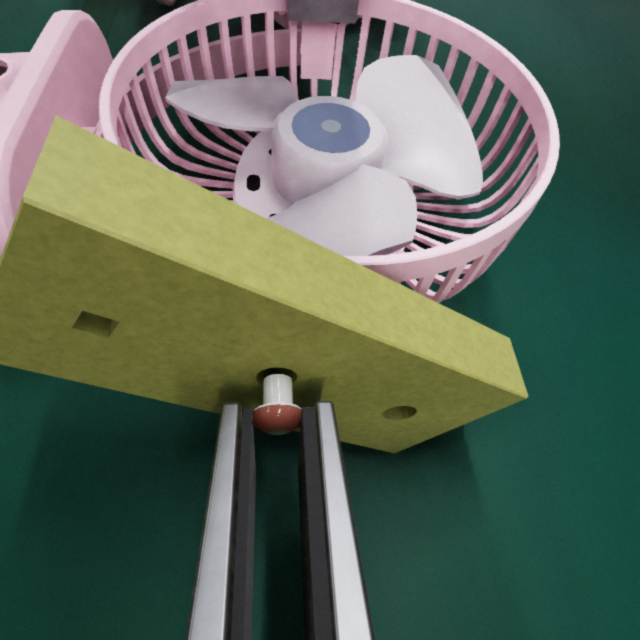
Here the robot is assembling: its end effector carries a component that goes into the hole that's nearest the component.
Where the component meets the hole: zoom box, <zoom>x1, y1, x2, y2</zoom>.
<zoom>200, 360, 310, 470</zoom>
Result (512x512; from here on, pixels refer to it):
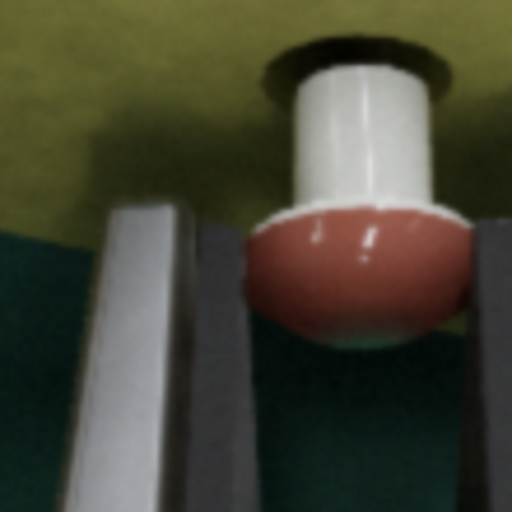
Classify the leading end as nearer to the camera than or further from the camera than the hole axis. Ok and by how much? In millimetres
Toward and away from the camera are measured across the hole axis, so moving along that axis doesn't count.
nearer, 2 mm
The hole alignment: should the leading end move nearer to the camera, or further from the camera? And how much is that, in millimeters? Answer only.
further, 2 mm
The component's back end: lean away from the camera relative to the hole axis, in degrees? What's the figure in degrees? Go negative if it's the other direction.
-0.3
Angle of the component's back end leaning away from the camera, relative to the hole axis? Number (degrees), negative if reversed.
-0.3
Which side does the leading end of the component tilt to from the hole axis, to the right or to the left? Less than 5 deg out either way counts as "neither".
neither
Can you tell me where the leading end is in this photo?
(362, 96)
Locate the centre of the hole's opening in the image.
(357, 80)
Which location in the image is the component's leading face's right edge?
(428, 94)
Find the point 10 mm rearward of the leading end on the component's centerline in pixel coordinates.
(363, 279)
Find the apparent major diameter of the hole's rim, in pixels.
190 px
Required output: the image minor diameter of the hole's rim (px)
88 px
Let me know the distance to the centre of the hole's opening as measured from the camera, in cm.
12.1 cm
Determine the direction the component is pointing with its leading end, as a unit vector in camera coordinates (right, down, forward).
[-0.06, -0.83, 0.56]
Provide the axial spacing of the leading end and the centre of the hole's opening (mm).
2 mm
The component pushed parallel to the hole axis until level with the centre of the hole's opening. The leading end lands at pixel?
(361, 64)
